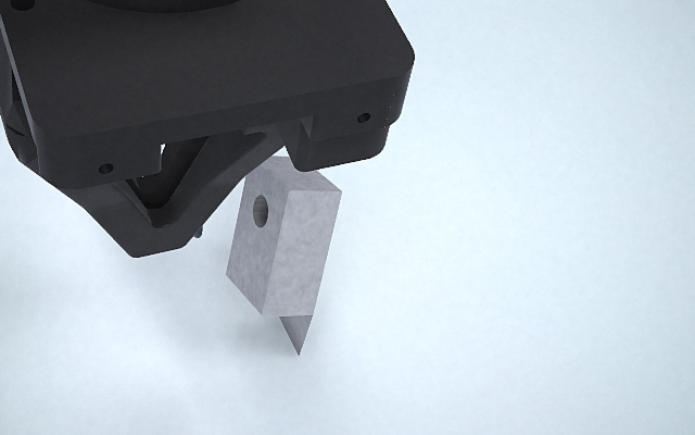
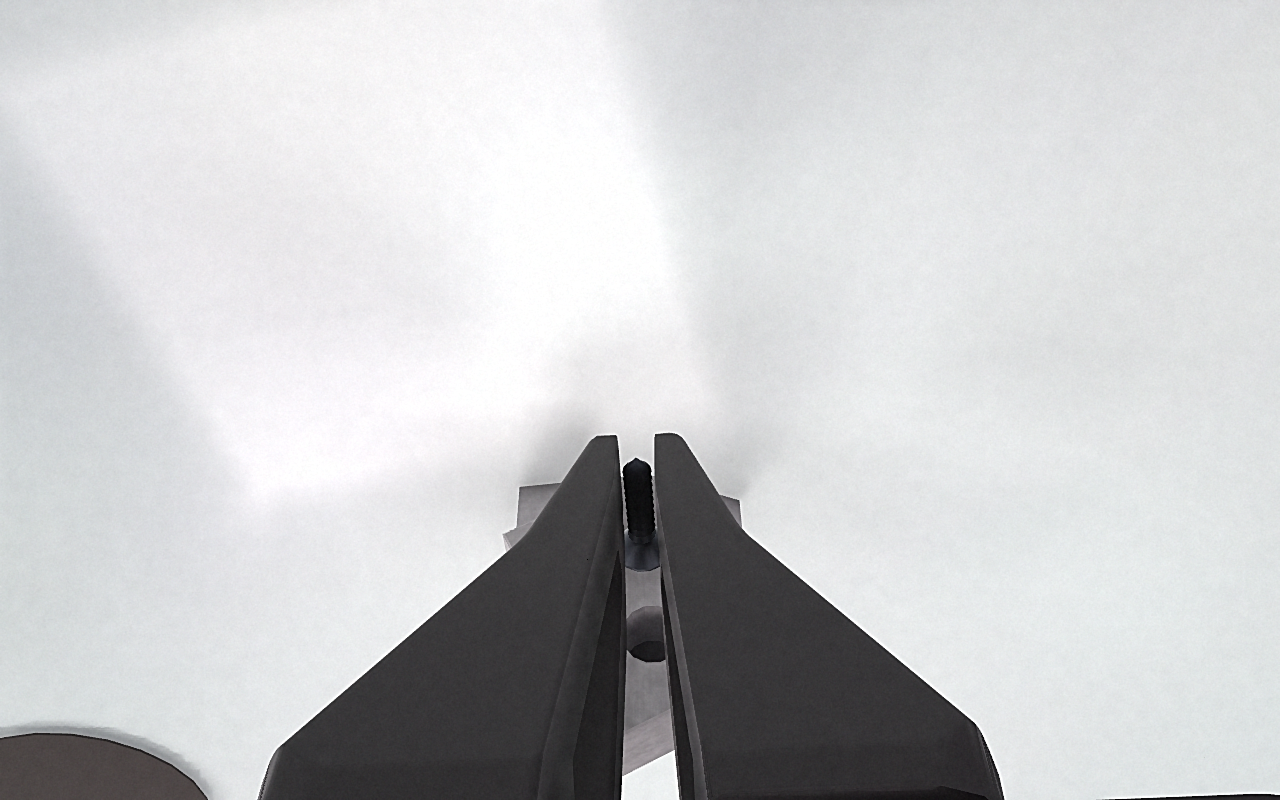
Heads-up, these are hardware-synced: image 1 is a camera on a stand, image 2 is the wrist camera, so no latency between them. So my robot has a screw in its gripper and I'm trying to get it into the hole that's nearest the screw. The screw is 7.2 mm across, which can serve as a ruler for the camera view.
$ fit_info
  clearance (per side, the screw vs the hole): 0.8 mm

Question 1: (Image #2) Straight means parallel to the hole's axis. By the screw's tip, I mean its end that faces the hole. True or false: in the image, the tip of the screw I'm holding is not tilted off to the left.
True
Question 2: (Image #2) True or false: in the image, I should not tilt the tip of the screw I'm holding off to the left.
False
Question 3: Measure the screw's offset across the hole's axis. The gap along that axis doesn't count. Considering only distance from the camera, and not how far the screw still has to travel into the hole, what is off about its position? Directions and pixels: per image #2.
It is too far from the camera
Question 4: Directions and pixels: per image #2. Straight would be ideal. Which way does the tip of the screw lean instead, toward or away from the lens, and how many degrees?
Toward the lens, 6°
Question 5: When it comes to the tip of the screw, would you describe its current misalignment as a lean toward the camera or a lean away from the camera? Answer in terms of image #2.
Toward
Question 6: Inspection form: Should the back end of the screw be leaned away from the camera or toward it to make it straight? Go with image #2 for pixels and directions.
The back end should be leaned 6° toward the camera.
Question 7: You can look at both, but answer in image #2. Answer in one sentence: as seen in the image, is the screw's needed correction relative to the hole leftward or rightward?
Its needed correction is rightward.
